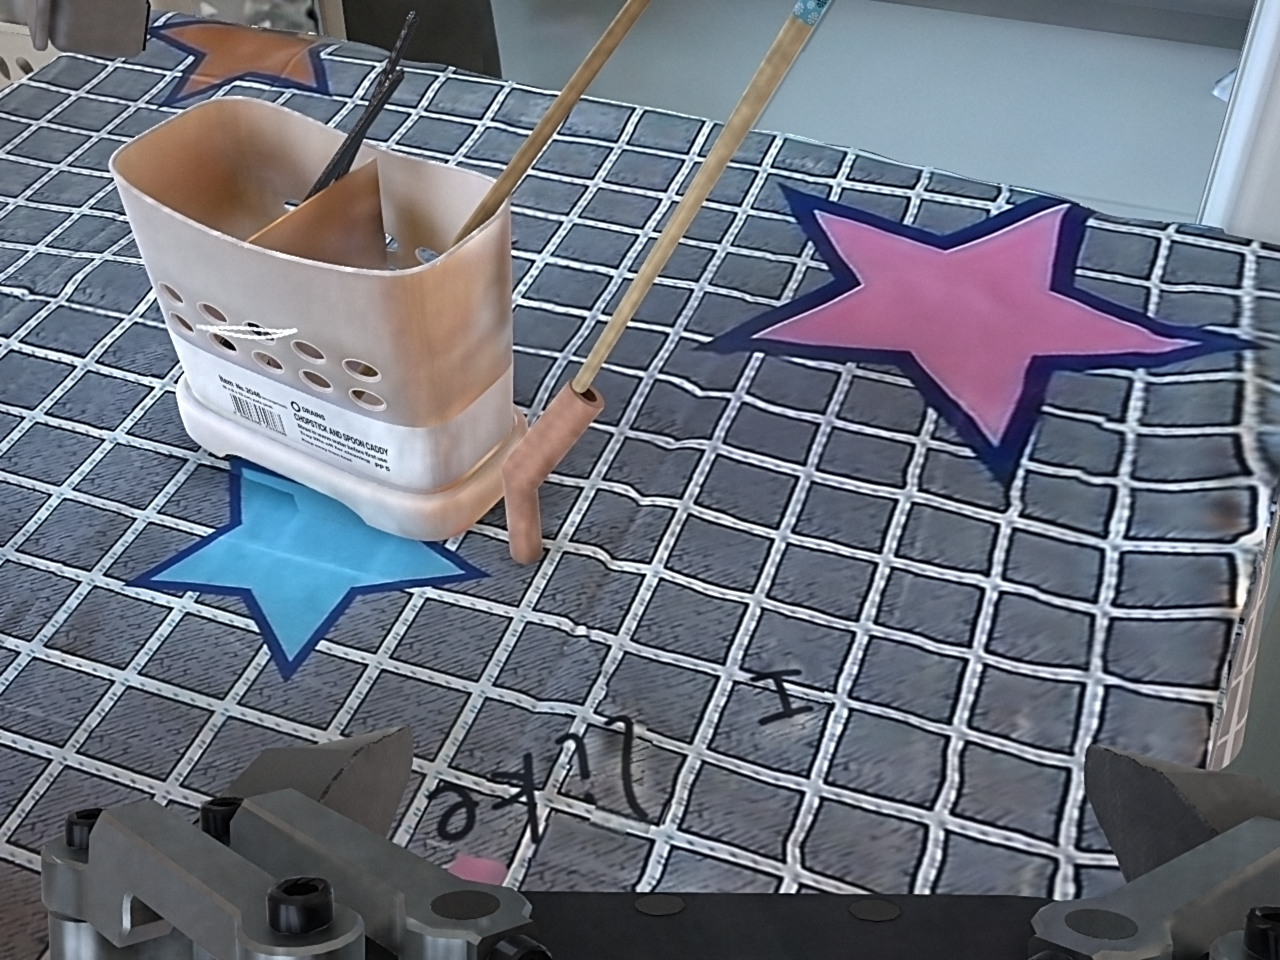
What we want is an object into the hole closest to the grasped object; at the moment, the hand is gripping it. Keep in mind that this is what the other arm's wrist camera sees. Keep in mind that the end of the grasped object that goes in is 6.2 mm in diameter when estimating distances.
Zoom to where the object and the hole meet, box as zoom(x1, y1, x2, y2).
zoom(540, 330, 640, 430)
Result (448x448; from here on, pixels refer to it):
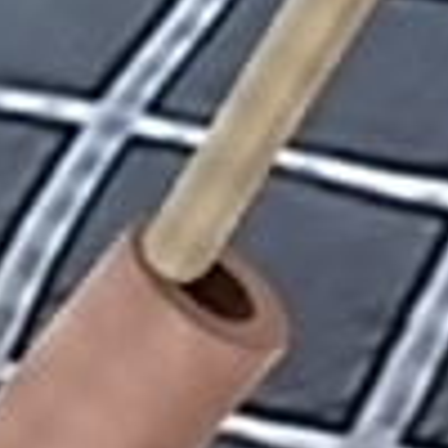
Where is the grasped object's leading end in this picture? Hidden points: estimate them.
[169, 264]
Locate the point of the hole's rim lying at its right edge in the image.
[253, 319]
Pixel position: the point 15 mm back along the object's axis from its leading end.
[253, 126]
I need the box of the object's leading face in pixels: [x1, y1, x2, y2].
[139, 242, 199, 286]
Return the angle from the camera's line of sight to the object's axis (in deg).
64.0°
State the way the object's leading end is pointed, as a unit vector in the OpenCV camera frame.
[-0.49, 0.74, 0.46]
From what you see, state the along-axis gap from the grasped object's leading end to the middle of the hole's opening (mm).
2.8 mm
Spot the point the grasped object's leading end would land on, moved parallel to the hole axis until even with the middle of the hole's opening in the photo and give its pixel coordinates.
[150, 287]
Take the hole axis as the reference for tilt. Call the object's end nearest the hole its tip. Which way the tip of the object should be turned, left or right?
It should be turned to the left.
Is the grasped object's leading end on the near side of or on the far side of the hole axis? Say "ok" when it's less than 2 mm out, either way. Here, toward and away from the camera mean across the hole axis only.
Near side
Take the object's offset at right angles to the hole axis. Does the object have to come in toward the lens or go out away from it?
out
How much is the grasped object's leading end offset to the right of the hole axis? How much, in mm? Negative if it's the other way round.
-3.7
